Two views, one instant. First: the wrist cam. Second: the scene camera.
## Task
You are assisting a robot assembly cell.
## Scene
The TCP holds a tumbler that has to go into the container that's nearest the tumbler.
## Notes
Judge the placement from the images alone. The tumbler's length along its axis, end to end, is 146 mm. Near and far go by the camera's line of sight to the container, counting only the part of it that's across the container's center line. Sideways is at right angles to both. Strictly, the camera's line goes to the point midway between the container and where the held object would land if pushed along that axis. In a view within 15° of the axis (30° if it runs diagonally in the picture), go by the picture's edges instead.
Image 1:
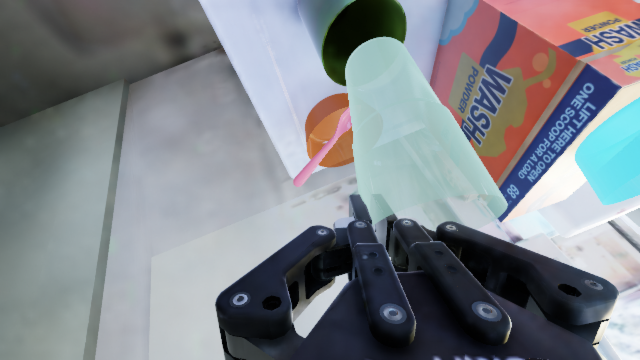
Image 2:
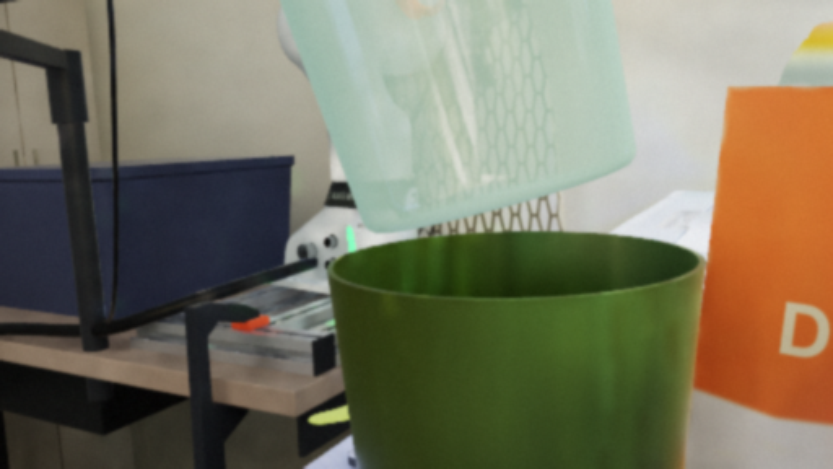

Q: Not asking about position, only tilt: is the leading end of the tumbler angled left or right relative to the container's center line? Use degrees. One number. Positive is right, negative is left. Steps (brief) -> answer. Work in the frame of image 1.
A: Leading end at x=375, y=65
50 mm back along its center line: x=390, y=107
If it were straight, that would be at x=405, y=100
The difference has a component of 15.7 px left
At about 1.43 px/mm, that's 15.7 / 1.43 = 11.0 mm
Its back end leans asin(11.0 / 50) = 13° that way, so its leading end points right
Answer: 13
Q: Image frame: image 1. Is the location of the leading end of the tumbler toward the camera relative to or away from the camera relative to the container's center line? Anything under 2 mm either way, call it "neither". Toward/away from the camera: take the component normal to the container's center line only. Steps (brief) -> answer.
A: Image 1: leading end at x=375, y=65, container at x=364, y=45
Image 2: leading end at x=499, y=198, container at x=510, y=258
Let g be the gap along the axis, d the offset away from image 1's camera, and s the offset to the right in image 1
s ≈ -3.7 mm
In image 1 it looks 18.0 mm out along the axis: 0.62 g + 0.79 d + 0.01 s = 18.0
In image 2 it looks 11.5 mm out along the axis: 0.98 g - 0.18 d + 0.03 s = 11.5
Solving: g = 14.0 mm, d = 11.8 mm
Answer: Away
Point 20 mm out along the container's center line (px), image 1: x=375, y=57
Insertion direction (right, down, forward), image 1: [-0.32, -0.76, 0.56]
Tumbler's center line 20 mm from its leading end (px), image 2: x=472, y=98
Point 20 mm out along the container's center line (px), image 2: x=507, y=163
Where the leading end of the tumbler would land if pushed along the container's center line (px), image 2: x=502, y=269
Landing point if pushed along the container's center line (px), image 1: x=368, y=57
